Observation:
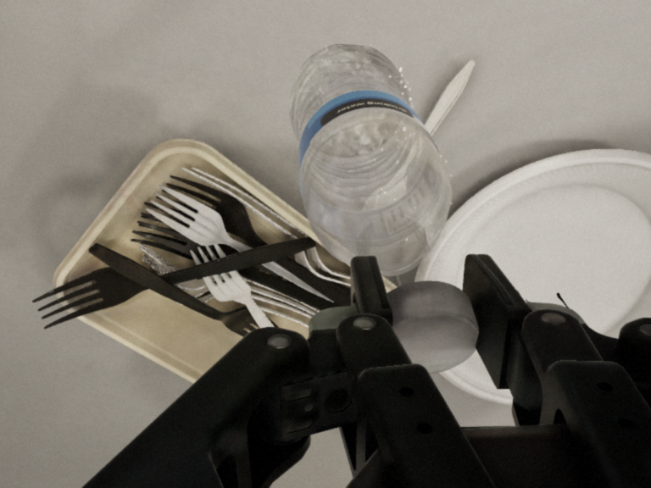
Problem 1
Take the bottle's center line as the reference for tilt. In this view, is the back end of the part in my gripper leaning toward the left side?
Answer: Yes
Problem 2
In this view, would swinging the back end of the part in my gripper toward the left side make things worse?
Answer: Yes
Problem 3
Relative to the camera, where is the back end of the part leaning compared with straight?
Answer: Away from the camera
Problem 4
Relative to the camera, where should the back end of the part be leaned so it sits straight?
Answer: Toward the camera
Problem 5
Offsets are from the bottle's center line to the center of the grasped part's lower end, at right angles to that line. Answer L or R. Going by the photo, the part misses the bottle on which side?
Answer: R
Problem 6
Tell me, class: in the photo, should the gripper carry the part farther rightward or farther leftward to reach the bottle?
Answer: It should carry it farther leftward.
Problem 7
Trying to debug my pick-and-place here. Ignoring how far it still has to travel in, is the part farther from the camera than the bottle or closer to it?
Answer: Closer
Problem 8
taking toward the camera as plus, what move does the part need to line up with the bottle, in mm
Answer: -1.6 mm
